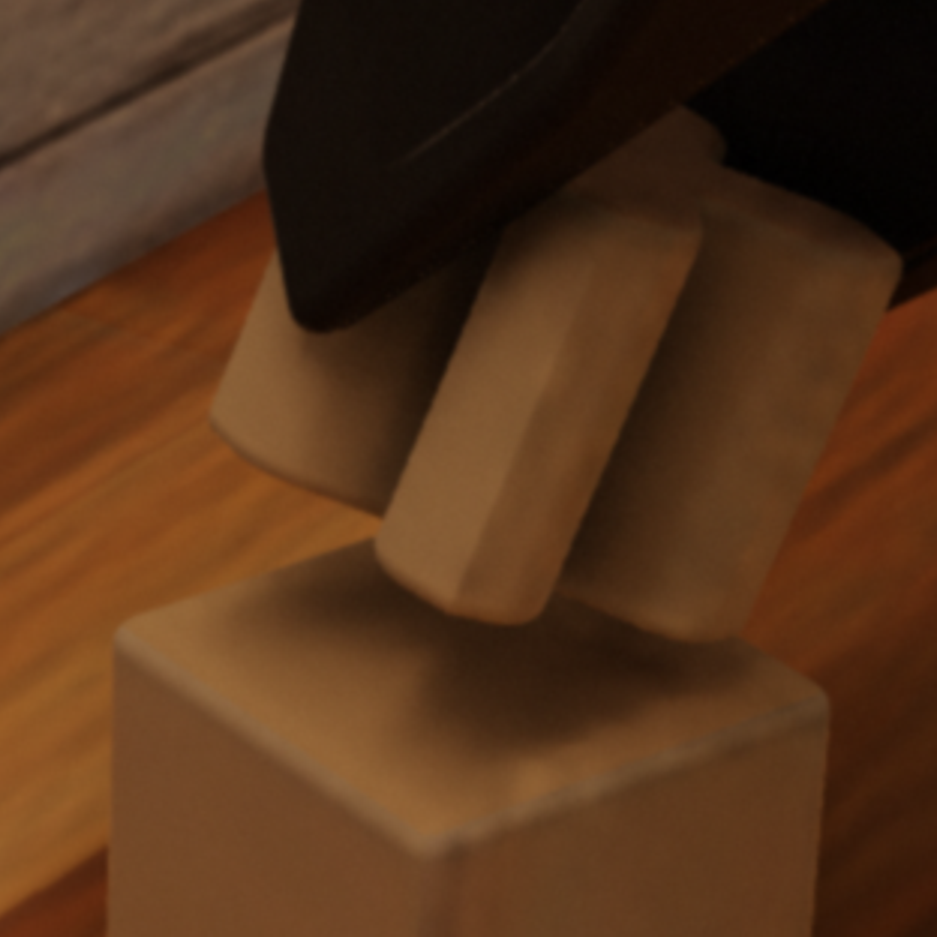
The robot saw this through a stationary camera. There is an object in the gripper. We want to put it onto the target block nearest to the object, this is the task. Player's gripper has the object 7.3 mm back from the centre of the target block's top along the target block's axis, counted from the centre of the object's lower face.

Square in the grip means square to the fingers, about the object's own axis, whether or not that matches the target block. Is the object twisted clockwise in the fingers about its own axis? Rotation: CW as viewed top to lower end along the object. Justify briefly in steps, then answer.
Across its lower end, its midline runs from [339, 436] to [608, 641]
Square in the fingers, that would run from [347, 437] to [599, 640]
So it's rolled about 3° counterclockwise
Answer: No
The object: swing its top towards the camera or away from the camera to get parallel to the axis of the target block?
Towards
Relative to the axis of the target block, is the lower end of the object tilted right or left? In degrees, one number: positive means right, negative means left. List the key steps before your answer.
Lower end at [470, 536]
20 mm back along its center line: [605, 219]
If it were straight, that would be at [487, 218]
The difference has a component of 118.6 px right
At about 18.07 px/mm, that's 118.6 / 18.07 = 6.6 mm
Its top leans asin(6.6 / 20) = 19° that way, so its lower end points left
Answer: -19
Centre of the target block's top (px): [469, 649]
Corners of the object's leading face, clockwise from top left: [175, 417], [496, 455], [766, 656], [442, 625]
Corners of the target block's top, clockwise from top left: [103, 613], [507, 480], [843, 687], [426, 837]
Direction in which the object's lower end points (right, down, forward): [-0.34, 0.87, 0.36]
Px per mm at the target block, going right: 17.4
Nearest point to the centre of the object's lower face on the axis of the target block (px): [475, 537]
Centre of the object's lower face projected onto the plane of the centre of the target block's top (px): [464, 648]
